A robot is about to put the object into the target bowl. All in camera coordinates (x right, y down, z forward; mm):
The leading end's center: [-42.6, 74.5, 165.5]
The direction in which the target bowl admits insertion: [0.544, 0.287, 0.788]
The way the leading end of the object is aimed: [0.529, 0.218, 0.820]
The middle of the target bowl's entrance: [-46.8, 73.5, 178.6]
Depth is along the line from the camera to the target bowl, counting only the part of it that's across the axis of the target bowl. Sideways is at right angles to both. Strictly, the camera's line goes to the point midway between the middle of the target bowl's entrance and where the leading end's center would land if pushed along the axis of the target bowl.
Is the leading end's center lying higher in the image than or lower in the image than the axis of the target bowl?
Lower
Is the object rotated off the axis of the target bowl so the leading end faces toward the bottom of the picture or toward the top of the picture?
Up
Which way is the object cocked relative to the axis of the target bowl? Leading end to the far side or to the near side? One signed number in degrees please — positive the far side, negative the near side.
1
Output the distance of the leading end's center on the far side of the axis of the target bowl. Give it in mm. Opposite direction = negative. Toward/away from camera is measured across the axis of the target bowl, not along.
-10
